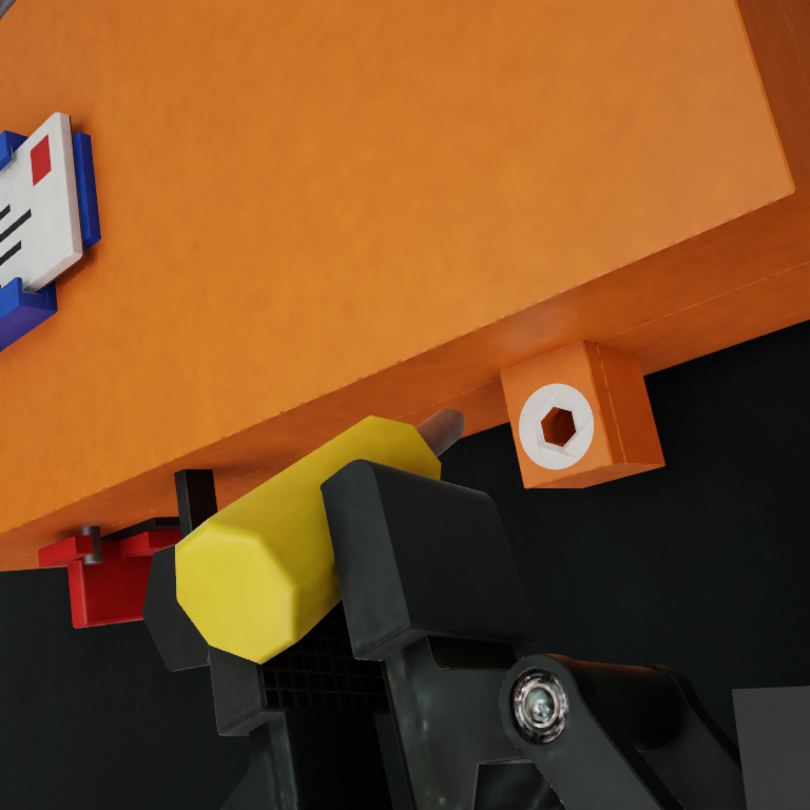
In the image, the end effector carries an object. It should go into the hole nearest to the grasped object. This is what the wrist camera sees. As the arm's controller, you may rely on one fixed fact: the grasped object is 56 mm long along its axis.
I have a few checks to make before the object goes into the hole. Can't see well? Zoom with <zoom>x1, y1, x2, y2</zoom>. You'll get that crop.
<zoom>250, 150, 660, 560</zoom>
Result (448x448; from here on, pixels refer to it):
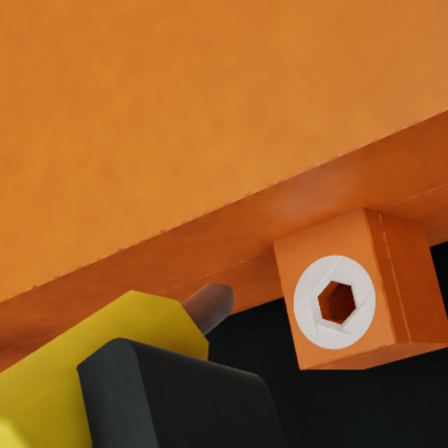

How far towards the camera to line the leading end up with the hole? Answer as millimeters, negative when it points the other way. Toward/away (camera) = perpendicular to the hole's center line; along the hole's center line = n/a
-2

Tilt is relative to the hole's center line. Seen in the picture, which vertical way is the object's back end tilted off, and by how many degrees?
Down, 19°

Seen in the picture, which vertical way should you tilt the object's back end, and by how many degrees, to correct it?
Up, 19°

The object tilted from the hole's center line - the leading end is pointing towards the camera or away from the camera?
away

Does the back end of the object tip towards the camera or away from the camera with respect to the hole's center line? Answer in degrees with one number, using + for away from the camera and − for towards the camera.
-16

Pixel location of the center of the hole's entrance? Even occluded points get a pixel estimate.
(333, 302)

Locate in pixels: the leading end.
(227, 292)

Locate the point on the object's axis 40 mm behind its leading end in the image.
(74, 412)

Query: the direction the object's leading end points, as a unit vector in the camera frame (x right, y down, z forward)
[0.43, -0.29, 0.86]

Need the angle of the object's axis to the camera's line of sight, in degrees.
29 degrees

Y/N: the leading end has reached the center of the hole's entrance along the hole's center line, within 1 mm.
no

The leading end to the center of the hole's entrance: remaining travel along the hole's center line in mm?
31 mm

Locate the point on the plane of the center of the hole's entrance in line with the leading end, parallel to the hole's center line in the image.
(343, 303)
